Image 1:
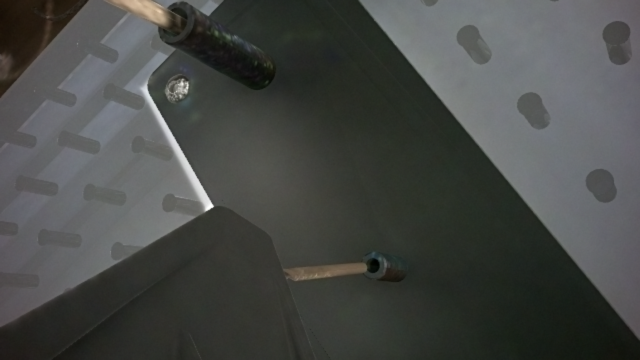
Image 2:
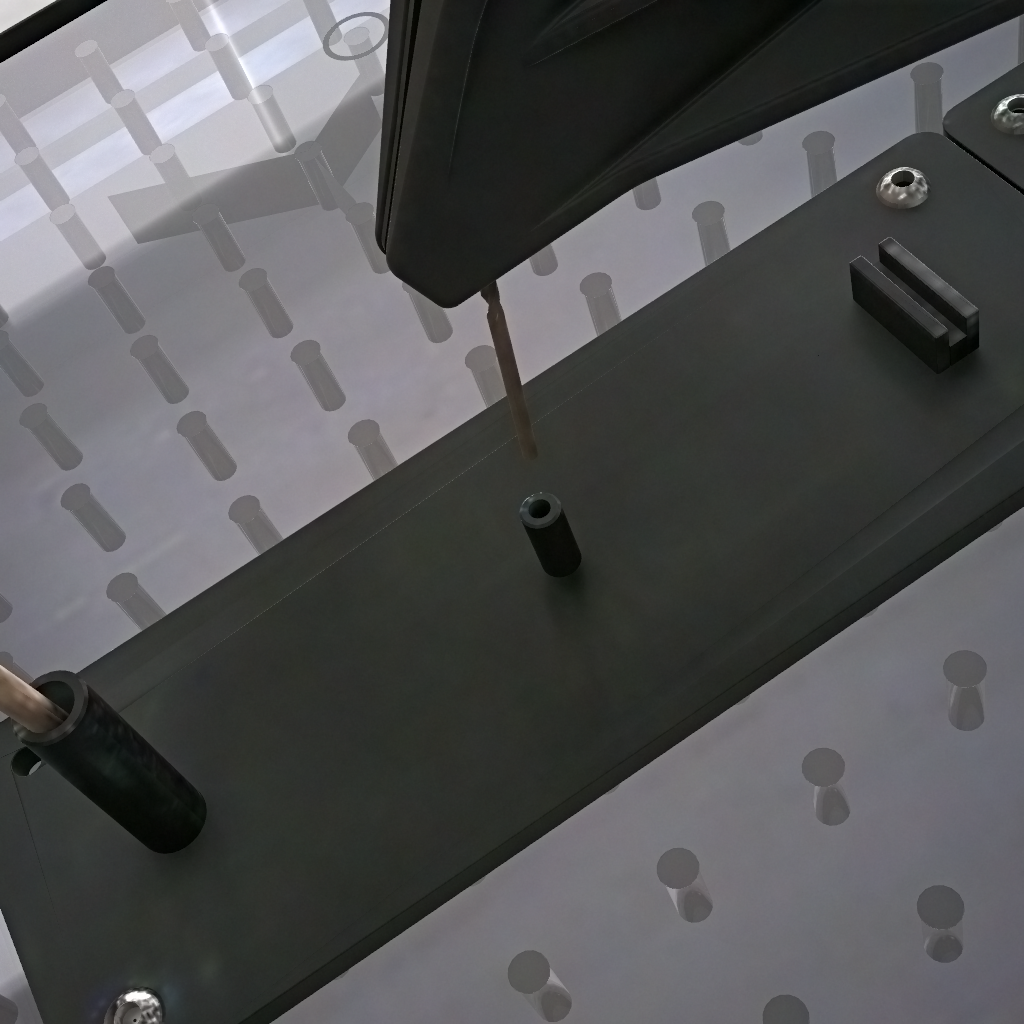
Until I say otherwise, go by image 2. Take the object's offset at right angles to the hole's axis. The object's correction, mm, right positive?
-1.9 mm
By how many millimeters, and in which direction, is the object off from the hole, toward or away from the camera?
1.5 mm away from the camera
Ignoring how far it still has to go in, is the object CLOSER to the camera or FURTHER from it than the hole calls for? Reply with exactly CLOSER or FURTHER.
FURTHER
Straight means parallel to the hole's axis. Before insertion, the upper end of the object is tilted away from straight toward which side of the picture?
Right
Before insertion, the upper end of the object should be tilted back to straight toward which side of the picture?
Left
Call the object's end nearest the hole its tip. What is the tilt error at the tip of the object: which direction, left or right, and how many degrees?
Left, 5°
